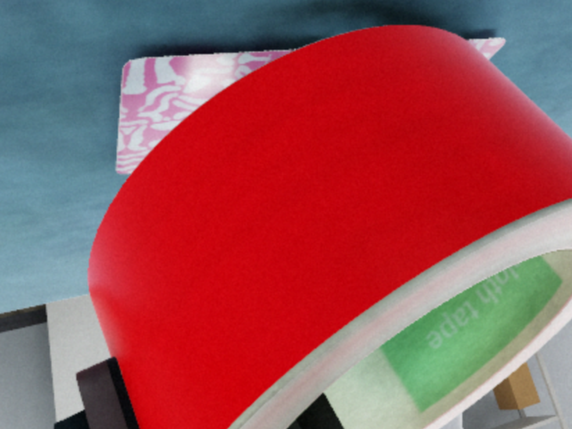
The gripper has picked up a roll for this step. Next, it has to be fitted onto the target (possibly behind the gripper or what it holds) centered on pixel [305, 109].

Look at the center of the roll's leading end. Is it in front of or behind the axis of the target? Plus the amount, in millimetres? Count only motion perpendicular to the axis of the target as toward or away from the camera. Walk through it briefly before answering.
Leading end at (316, 206), target at (305, 109)
Gap along the axis ≈ 25.4 mm
Pushed straight on, it lands at (291, 108)
Its miss has a component of 4.8 px toward the viewer
Scale that way ≈ 1.61 px/mm
Offset = 4.8 / 1.61 = 3.0 mm
Final answer: 3.0 mm in front
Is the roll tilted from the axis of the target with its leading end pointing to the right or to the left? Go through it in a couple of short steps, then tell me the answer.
Leading end at (316, 206)
30 mm back along its center line: (387, 315)
If it were straight, that would be at (351, 341)
The difference has a component of 41.0 px to the right
At about 4.85 px/mm, that's 41.0 / 4.85 = 8.5 mm
Its tail end leans asin(8.5 / 30) = 16° that way, so its leading end points to the left
Final answer: left
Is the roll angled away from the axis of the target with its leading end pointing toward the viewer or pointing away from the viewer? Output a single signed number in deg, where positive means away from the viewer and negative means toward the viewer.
+16
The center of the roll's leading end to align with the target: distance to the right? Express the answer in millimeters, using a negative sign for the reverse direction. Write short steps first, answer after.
Leading end at (316, 206), target at (305, 109)
Gap along the axis ≈ 25.4 mm
Pushed straight on, it lands at (291, 108)
Its miss has a component of 13.5 px to the left
Scale that way ≈ 4.08 px/mm
Offset = 13.5 / 4.08 = 3.3 mm
Final answer: +3.3
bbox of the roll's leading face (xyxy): [88, 22, 492, 344]
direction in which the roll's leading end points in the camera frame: [-0.50, -0.65, 0.56]
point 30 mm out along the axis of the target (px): (336, 225)
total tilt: 23 deg
